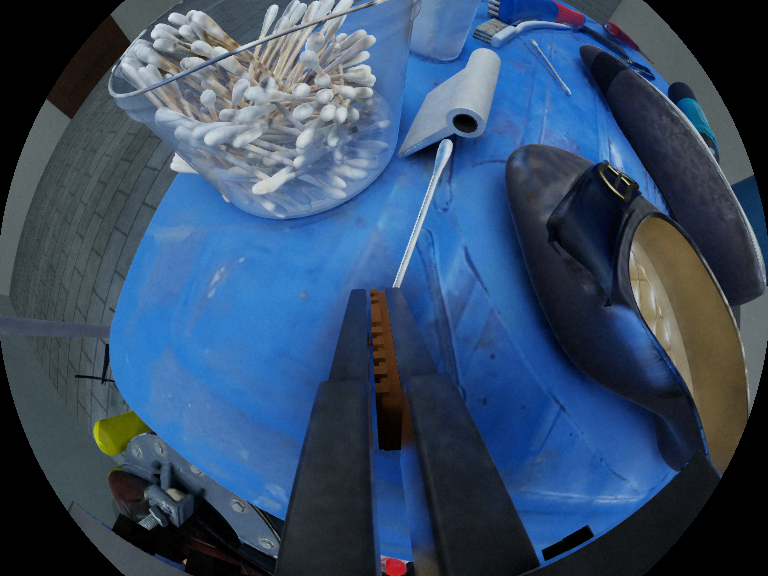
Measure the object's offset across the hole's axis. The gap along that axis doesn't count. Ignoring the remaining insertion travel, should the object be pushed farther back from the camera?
No.

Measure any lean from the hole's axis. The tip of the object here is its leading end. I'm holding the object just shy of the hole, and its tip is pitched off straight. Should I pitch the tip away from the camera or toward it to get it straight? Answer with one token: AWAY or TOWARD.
AWAY

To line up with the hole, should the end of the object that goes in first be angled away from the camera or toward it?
away

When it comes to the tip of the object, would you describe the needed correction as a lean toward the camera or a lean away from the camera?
Away

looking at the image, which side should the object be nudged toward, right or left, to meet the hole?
right
